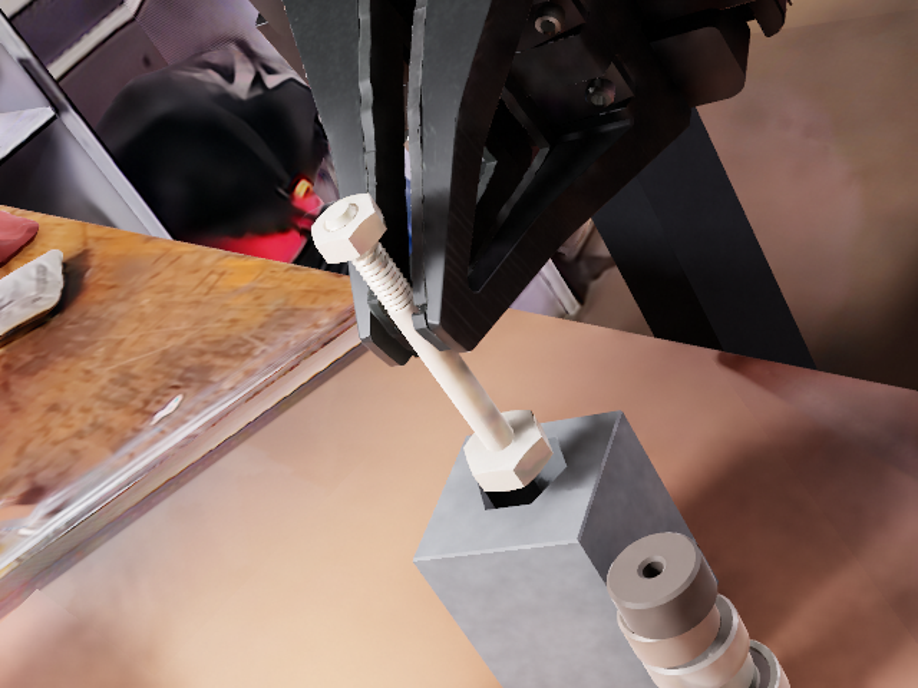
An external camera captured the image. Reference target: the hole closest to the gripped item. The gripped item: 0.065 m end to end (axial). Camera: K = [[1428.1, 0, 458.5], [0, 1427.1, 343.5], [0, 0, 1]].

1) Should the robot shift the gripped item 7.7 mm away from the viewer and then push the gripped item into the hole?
No. Swing the gripped item's top 3° to the right and 6° away from the viewer, pivoting on its bottom. Then make that move, and slide it straight in.
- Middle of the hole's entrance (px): (520, 473)
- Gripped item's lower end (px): (515, 461)
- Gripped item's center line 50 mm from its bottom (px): (383, 276)
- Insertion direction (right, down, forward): [0.46, 0.74, 0.49]
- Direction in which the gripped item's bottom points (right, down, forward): [0.47, 0.67, 0.57]
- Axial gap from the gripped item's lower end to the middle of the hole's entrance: 8.4 mm
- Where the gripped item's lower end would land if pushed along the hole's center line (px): (534, 491)
